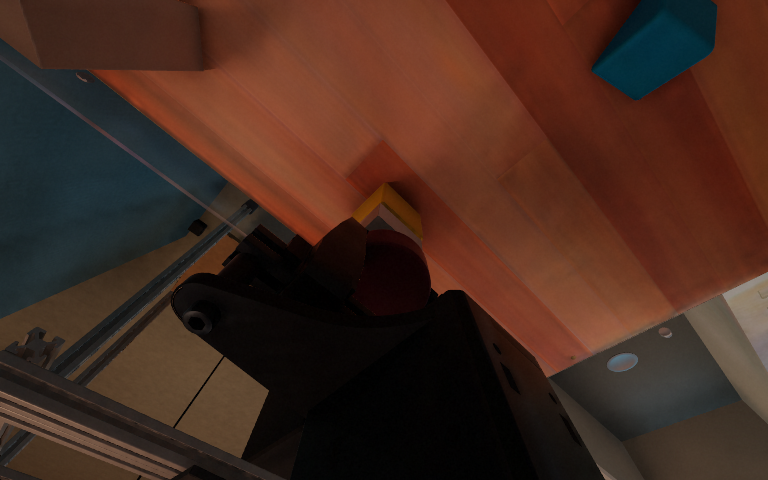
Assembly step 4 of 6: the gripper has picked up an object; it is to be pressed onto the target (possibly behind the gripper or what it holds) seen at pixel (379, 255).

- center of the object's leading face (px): (381, 271)
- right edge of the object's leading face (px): (426, 274)
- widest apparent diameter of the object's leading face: 91 px
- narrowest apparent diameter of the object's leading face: 82 px
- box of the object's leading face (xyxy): [335, 228, 426, 310]
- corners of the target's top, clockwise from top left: (335, 255), (378, 214), (424, 255), (380, 290)
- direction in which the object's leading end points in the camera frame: [-0.05, -0.35, 0.93]
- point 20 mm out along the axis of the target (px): (376, 281)
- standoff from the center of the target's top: 8 mm
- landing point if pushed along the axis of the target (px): (382, 261)

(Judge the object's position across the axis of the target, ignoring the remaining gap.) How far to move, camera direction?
3 mm toward the camera.

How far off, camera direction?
3 mm too far from the camera.

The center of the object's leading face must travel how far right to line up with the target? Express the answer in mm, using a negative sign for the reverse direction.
-2

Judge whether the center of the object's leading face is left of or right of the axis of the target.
right

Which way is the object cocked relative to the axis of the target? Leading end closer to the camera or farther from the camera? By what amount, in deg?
farther, 8.9°

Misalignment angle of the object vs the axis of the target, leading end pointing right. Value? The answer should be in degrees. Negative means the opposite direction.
-5.0
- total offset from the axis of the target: 4 mm
